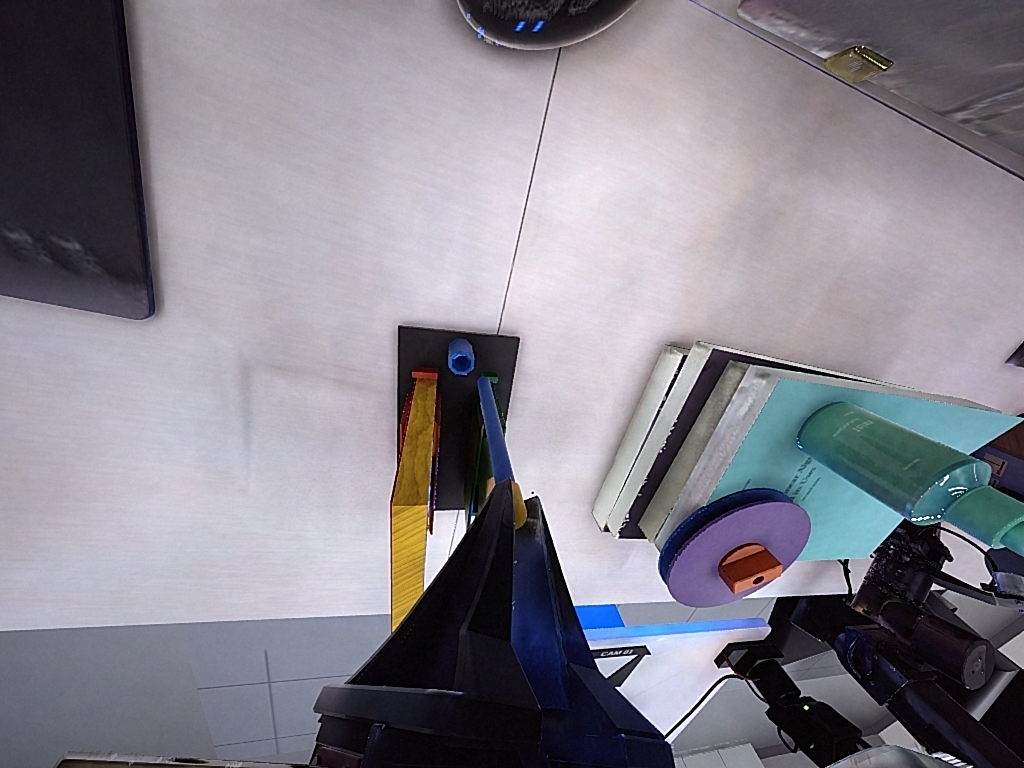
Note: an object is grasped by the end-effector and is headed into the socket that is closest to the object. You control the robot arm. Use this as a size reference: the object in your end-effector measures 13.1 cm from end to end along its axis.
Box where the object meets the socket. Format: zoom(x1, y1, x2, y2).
zoom(410, 310, 510, 410)
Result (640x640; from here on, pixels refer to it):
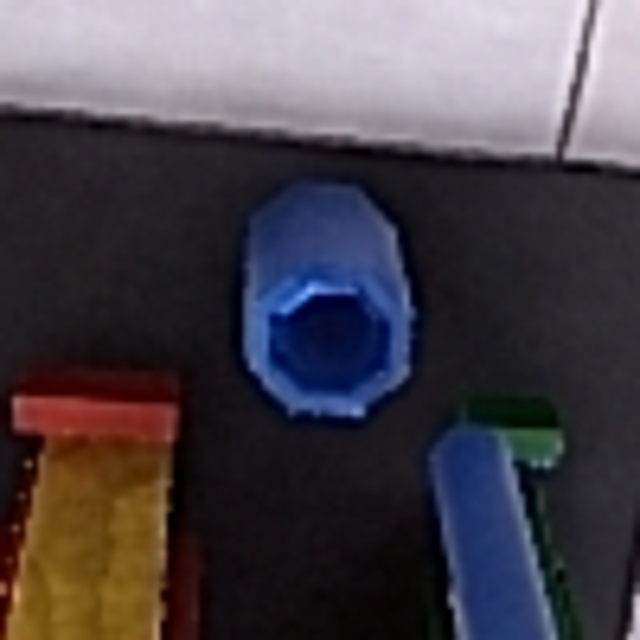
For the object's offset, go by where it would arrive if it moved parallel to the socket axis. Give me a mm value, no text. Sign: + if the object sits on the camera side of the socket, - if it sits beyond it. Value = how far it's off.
-16
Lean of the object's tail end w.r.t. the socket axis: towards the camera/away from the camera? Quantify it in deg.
1° away
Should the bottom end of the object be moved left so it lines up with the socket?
Yes
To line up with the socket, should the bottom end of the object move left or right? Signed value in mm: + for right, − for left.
-13
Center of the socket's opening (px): (330, 341)
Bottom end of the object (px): (468, 450)
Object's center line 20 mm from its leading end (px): (485, 531)
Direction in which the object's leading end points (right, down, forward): [-0.17, -0.45, 0.88]
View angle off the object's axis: 27°
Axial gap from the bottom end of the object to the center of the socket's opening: 1 mm
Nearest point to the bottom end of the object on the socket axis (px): (330, 345)
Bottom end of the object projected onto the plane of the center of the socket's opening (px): (467, 445)
